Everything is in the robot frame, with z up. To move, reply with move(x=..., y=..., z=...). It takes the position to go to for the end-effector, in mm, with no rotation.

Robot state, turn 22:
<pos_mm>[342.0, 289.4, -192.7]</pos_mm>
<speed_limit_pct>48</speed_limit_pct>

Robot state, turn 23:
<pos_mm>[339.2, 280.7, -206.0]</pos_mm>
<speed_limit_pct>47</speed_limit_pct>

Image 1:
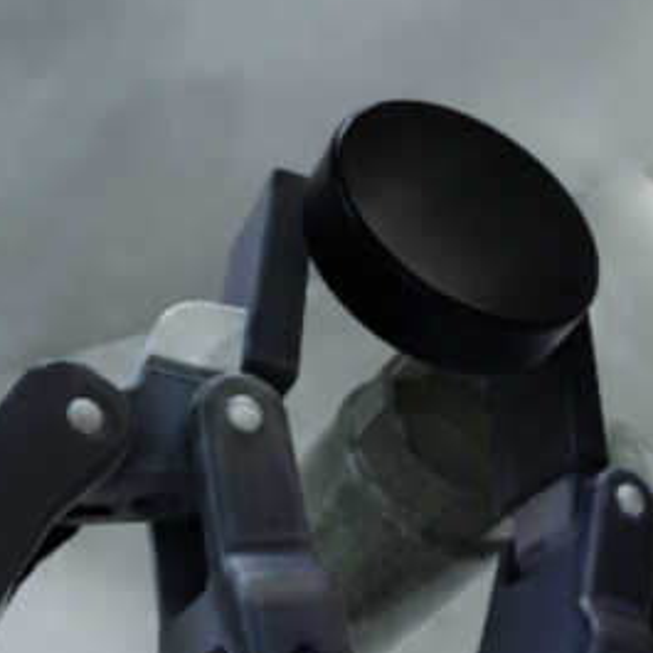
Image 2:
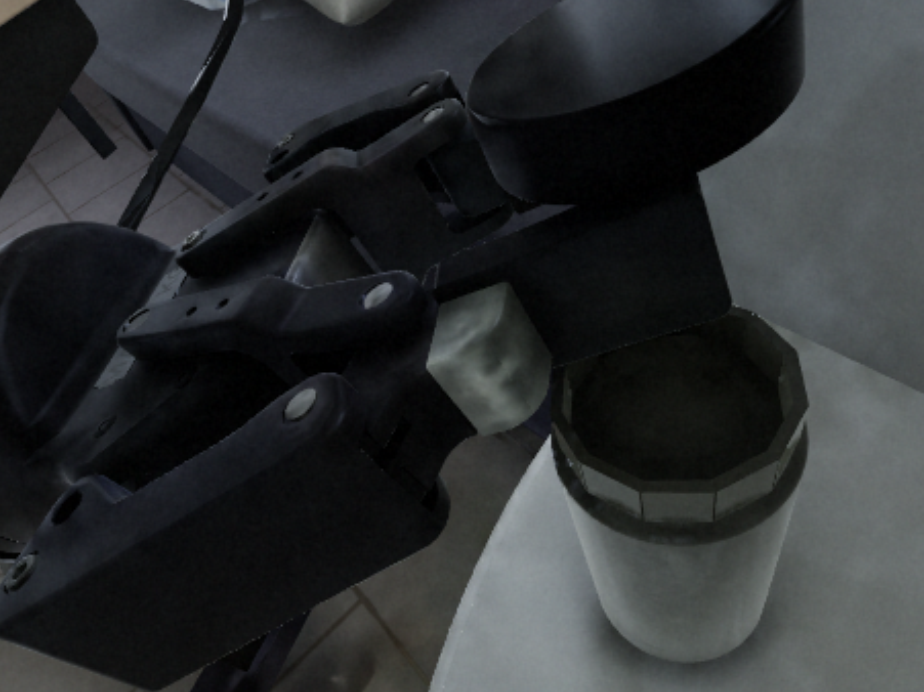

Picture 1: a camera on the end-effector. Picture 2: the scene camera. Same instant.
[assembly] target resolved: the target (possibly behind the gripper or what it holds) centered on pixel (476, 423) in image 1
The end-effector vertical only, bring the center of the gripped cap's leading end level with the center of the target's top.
move(x=339.2, y=280.7, z=-236.7)

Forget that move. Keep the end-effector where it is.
move(x=339.2, y=280.7, z=-206.0)
